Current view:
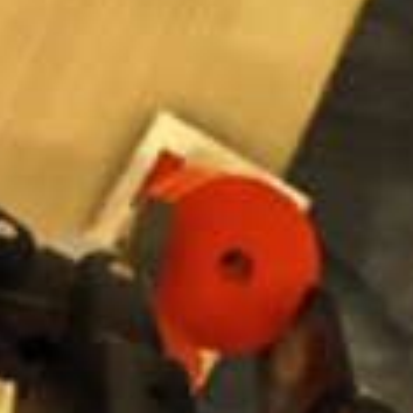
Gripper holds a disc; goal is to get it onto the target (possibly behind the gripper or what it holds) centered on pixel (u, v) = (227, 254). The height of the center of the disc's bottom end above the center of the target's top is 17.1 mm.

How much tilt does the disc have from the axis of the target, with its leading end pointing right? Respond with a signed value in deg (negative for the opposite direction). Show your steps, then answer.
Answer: Leading end at (223, 260)
10 mm back along its center line: (234, 265)
If it were straight, that would be at (232, 269)
The difference has a component of 2.0 px right
At about 4.82 px/mm, that's 2.0 / 4.82 = 0.4 mm
Its rear end leans asin(0.4 / 10) = 2° that way, so its leading end points left
=> -2
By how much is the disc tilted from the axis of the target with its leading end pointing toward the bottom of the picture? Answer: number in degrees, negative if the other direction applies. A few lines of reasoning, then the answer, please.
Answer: Leading end at (223, 260)
10 mm back along its center line: (234, 265)
If it were straight, that would be at (232, 269)
The difference has a component of 3.5 px toward the top of the picture
At about 4.83 px/mm, that's 3.5 / 4.83 = 0.7 mm
Its rear end leans asin(0.7 / 10) = 4° that way, so its leading end points toward the bottom of the picture
=> 4
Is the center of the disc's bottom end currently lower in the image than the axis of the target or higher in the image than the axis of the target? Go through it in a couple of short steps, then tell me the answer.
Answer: Leading end at (223, 260), target at (227, 254)
Gap along the axis ≈ 17.1 mm
Pushed straight on, it lands at (211, 247)
Its miss has a component of 6.3 px toward the top of the picture
Scale that way ≈ 4.12 px/mm
Offset = 6.3 / 4.12 = 1.5 mm
=> Higher
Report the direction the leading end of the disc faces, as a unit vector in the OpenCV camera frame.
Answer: [-0.09, -0.17, 0.98]
